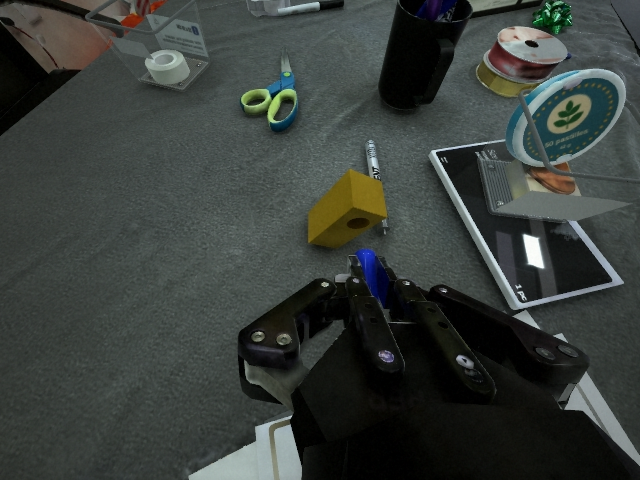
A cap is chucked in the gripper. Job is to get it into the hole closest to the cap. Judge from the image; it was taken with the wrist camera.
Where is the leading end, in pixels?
[364, 253]

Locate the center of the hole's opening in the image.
[358, 223]

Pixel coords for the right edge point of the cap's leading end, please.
[375, 253]

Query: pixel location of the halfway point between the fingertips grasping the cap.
[365, 267]

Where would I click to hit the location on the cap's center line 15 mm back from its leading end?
[365, 270]

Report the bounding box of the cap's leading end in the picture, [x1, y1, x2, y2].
[354, 248, 375, 258]

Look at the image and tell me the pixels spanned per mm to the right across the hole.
1.2

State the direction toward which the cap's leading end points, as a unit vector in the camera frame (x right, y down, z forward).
[0.05, -0.83, 0.55]

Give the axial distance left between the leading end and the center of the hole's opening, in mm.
24.7

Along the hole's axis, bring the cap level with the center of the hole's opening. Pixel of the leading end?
[361, 227]

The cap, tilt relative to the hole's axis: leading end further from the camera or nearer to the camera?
further

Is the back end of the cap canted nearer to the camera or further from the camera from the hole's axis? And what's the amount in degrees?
10 deg nearer

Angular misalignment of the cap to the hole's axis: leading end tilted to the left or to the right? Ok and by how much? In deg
2 deg right

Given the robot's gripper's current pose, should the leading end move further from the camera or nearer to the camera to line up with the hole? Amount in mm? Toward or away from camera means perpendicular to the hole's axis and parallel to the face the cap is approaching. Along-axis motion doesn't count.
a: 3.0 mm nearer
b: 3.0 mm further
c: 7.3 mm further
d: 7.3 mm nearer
d

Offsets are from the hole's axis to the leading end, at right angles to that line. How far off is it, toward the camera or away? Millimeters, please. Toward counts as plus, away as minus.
-7.3 mm
